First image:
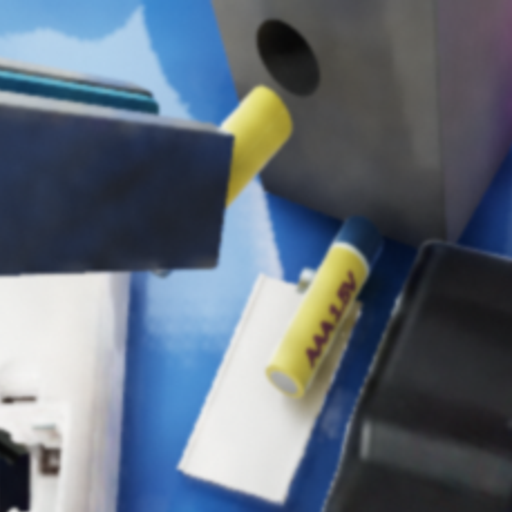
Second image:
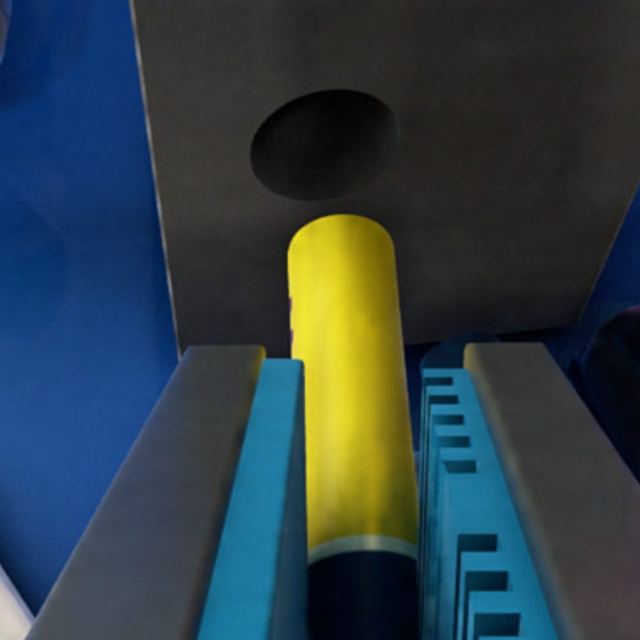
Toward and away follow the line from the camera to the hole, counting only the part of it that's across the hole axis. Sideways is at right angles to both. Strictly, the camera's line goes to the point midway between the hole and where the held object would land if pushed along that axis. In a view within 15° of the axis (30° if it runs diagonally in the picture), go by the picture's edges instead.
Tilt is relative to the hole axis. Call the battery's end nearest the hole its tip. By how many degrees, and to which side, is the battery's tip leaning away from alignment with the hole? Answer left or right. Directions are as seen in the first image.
7 degrees, right

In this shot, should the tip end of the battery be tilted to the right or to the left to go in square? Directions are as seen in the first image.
It should be tilted to the left.

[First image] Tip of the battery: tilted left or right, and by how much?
Right by 7°

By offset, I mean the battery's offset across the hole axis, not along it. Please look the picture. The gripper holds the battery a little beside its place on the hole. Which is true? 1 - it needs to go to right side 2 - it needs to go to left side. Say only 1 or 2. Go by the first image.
2

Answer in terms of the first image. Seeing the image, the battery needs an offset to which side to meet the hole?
The left

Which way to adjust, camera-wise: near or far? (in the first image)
Near.

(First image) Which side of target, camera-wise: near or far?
Far.
